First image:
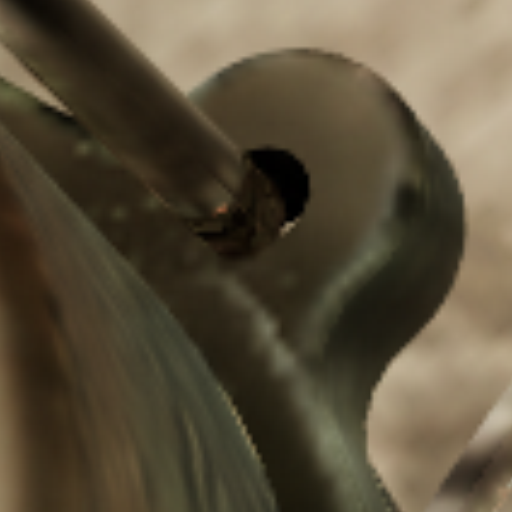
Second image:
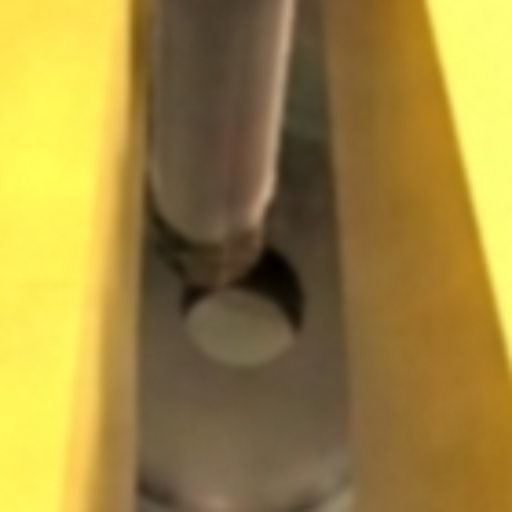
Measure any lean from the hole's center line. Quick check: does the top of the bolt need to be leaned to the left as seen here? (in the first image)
No.
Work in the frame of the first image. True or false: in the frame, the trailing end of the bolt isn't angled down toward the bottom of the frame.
False
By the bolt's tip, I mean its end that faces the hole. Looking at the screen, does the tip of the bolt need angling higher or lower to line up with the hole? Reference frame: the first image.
Lower
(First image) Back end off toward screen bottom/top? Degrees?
Toward screen bottom, 2.1°
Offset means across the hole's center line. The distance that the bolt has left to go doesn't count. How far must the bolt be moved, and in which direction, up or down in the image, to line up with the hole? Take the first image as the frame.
2.9 mm up
